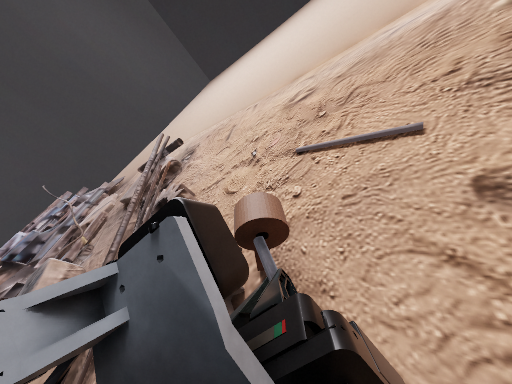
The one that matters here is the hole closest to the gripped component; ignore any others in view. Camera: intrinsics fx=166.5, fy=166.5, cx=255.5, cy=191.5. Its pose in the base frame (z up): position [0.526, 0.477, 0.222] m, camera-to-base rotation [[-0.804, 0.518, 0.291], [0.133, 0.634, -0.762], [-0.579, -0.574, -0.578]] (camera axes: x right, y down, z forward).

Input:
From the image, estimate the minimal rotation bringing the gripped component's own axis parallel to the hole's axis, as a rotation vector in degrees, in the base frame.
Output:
[10, 0, -11]

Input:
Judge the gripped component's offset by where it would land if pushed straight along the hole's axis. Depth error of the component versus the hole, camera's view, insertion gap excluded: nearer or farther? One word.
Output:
nearer

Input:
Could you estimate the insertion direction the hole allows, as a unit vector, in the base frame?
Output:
[-0.03, -1.00, 0.00]

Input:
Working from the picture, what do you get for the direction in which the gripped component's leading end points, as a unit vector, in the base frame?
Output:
[0.15, -0.97, 0.17]

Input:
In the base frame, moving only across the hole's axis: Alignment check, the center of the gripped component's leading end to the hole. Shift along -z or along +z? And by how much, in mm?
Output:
6.2 mm -z

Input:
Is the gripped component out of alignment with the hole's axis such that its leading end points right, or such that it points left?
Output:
left

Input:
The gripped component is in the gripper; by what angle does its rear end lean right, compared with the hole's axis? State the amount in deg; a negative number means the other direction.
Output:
+14

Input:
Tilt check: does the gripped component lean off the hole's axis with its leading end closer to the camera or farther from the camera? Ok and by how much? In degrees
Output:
3° closer

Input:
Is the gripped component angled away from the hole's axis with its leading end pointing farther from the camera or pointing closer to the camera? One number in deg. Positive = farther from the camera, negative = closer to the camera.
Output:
-3
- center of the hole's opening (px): [262, 236]
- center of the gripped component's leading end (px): [258, 239]
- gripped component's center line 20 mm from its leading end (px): [265, 255]
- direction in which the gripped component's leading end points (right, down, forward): [-0.35, -0.64, 0.69]
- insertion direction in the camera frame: [-0.11, -0.65, 0.75]
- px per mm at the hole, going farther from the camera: 0.5
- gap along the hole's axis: 6.3 mm
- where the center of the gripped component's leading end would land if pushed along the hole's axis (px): [257, 234]
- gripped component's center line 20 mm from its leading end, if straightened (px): [260, 256]
